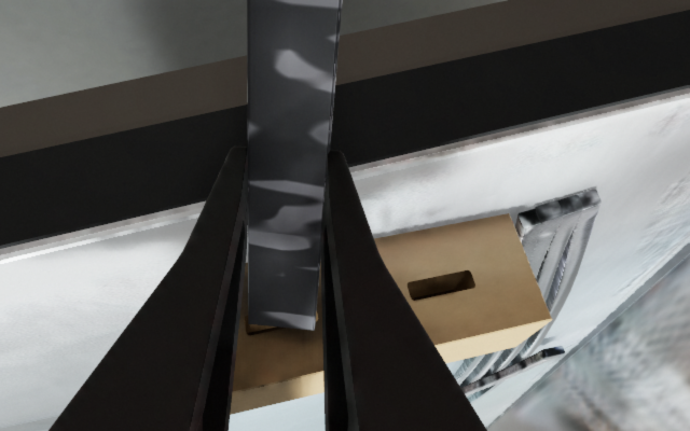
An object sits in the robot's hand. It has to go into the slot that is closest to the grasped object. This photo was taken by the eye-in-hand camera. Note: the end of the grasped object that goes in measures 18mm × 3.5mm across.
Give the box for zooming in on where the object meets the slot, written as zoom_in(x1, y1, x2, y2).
zoom_in(90, 50, 410, 370)
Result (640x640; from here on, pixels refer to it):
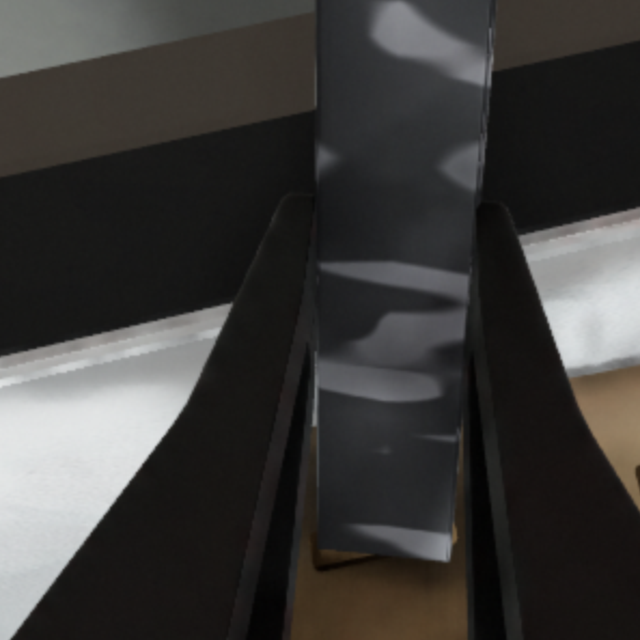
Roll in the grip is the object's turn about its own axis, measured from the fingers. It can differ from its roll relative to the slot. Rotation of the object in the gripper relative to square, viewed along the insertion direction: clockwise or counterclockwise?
Clockwise
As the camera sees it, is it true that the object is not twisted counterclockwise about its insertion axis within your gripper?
Yes
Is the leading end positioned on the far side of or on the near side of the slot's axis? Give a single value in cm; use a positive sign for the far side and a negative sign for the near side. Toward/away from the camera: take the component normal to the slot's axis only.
-0.25
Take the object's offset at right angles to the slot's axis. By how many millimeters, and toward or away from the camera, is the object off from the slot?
2.5 mm toward the camera.
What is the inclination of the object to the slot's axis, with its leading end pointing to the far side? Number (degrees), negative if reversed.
-23
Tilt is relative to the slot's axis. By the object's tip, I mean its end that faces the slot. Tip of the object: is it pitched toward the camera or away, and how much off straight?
Toward, 23°
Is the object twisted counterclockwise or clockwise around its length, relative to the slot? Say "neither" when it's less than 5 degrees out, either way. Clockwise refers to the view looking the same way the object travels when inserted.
clockwise
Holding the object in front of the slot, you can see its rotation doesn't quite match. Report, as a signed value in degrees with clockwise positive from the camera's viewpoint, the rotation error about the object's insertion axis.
+20 degrees
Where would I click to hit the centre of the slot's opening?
(383, 538)
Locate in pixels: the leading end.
(384, 548)
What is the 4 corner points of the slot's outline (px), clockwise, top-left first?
(306, 533), (449, 503), (459, 542), (314, 573)
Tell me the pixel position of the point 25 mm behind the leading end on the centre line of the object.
(390, 414)
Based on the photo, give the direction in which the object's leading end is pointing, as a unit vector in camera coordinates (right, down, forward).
[-0.09, 0.77, 0.63]
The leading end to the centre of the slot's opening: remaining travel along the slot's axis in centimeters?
0.36 cm
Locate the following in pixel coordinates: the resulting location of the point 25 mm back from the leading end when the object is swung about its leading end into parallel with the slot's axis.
(389, 485)
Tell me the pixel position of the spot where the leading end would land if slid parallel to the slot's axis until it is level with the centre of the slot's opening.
(384, 555)
